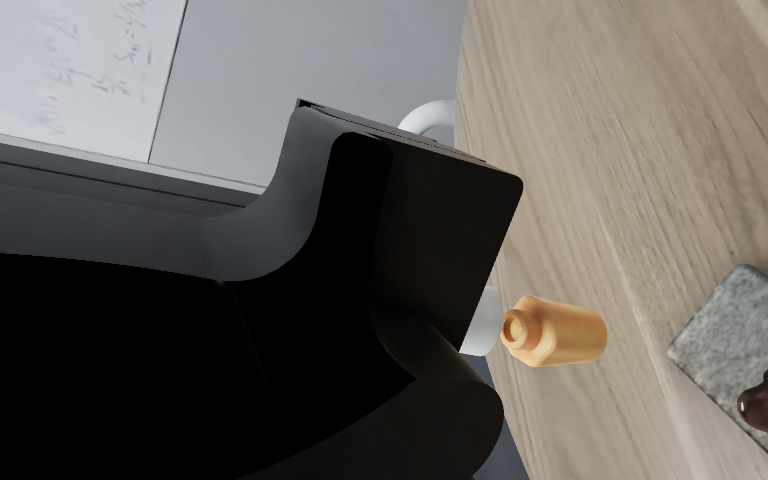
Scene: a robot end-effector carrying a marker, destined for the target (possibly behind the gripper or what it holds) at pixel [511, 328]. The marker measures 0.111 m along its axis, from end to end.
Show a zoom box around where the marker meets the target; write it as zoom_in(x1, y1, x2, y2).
zoom_in(450, 240, 600, 390)
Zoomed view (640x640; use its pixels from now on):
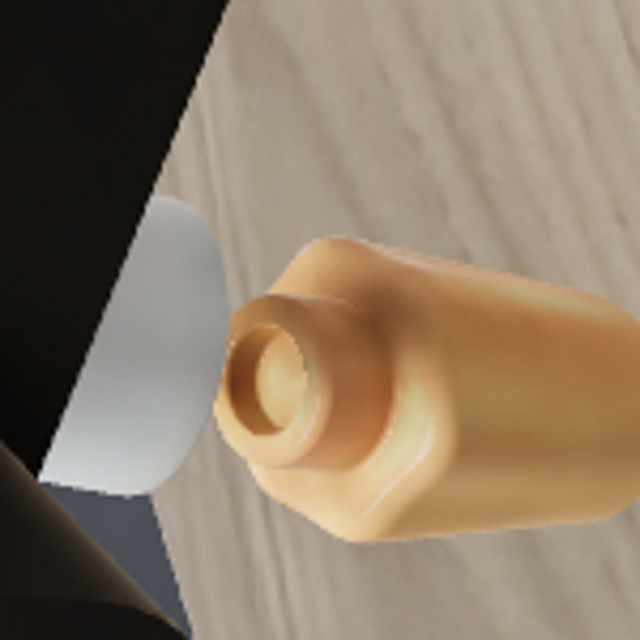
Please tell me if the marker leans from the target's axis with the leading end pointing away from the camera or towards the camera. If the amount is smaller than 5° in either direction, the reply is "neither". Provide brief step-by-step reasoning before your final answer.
If it were straight, the marker would be seen about 49° from end-on
It's seen about 60° from end-on
Its back end leans 60 - 49 = 11° away from the camera, so its leading end points towards the camera
So: towards
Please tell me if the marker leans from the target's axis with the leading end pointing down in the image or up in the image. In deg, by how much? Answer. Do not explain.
down, 6°
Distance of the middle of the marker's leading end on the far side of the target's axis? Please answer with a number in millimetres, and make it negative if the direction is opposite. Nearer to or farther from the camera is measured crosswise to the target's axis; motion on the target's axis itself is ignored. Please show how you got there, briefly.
Leading end at (147, 345), target at (263, 379)
Gap along the axis ≈ 12.5 mm
Pushed straight on, it lands at (305, 359)
Its miss has a component of 40.6 px towards the camera
Scale that way ≈ 11.55 px/mm
Offset = 40.6 / 11.55 = 3.5 mm
So: -3.5
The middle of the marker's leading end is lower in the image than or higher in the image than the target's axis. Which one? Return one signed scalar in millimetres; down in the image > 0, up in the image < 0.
-1.4
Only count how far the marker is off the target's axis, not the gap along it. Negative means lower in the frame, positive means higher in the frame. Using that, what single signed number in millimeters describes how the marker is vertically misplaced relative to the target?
+1.4 mm
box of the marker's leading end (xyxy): [72, 199, 232, 496]
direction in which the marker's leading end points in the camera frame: [0.93, 0.23, 0.30]
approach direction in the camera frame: [0.87, 0.15, 0.47]
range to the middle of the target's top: 14.2 cm
